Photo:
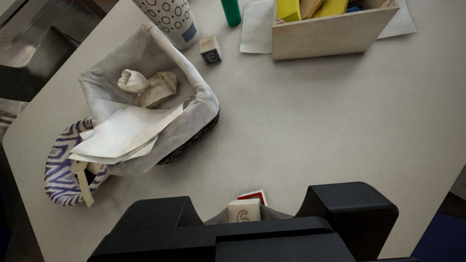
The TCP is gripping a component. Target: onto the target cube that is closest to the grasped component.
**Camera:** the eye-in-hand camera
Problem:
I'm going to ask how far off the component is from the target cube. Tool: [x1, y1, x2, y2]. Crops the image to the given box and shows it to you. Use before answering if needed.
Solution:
[210, 140, 310, 240]
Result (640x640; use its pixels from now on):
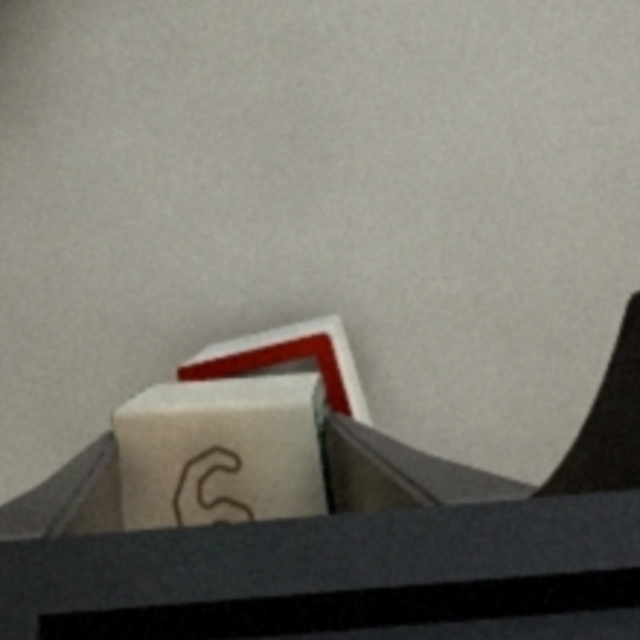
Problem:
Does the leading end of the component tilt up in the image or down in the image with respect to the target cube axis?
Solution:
Down
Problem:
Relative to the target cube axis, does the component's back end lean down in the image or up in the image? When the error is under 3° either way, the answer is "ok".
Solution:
ok
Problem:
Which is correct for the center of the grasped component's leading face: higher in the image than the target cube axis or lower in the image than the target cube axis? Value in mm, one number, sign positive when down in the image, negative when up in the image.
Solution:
4.0
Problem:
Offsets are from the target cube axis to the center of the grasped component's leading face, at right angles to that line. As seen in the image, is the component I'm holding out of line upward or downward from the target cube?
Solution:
downward
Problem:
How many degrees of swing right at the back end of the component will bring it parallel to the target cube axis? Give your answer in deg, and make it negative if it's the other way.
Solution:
-2
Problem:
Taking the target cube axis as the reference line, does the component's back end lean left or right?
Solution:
Right
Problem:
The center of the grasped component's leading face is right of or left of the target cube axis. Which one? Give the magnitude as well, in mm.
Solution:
3.6 mm left
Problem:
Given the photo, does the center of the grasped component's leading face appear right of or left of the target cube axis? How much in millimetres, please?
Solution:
3.6 mm left
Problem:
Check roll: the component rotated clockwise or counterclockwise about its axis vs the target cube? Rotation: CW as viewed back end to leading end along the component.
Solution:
Clockwise
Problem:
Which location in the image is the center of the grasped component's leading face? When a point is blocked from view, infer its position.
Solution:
x=247, y=471
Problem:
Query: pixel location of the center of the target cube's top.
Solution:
x=273, y=436
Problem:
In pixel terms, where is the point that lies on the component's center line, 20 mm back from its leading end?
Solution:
x=231, y=501
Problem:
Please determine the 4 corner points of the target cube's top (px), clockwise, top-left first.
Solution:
x=173, y=367, x=329, y=329, x=381, y=511, x=215, y=546
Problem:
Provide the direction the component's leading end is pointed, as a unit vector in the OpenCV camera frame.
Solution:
[0.21, 0.29, 0.93]
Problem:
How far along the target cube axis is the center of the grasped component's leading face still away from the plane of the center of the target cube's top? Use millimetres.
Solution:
Unclear when looking along the axis: roughly 0 to 11 mm. A side view would help.
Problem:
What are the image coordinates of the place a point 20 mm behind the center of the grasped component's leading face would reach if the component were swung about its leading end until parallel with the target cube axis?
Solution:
x=227, y=505
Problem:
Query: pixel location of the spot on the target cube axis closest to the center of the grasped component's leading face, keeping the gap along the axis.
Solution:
x=267, y=446
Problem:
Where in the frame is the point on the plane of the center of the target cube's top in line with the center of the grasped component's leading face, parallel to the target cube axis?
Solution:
x=254, y=460
